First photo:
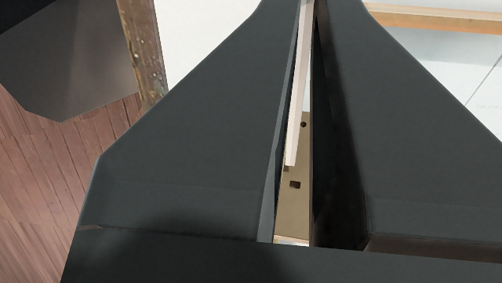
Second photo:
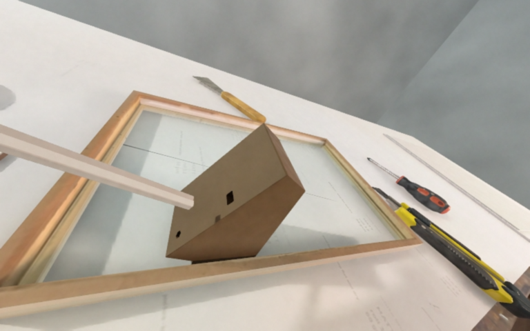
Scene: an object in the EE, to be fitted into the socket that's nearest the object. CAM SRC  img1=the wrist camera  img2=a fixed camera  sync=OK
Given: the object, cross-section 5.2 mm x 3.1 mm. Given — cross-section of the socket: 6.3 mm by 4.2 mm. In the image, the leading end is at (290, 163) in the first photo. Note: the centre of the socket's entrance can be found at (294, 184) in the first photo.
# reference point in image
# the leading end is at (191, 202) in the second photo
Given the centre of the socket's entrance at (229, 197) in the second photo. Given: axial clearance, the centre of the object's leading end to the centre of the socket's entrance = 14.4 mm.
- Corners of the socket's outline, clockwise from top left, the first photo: (290, 180), (300, 181), (300, 189), (288, 187)
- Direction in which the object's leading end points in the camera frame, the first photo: [0.05, 0.41, 0.91]
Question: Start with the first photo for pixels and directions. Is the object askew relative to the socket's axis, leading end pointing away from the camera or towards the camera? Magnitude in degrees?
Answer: Towards, 3°
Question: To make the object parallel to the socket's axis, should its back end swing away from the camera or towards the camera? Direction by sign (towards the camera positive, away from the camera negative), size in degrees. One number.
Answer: +3
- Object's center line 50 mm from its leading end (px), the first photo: (294, 121)
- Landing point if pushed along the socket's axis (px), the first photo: (289, 171)
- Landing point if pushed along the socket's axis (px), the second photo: (218, 213)
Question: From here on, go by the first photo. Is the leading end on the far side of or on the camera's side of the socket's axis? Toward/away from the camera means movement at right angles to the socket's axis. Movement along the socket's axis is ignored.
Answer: Far side
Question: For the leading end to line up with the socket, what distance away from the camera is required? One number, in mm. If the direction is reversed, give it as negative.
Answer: -7.4
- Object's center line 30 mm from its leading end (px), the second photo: (98, 171)
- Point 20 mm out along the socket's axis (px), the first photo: (297, 174)
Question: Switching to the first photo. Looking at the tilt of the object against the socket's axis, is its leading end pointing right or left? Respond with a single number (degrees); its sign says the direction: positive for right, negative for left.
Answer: +1
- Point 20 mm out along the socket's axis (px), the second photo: (192, 178)
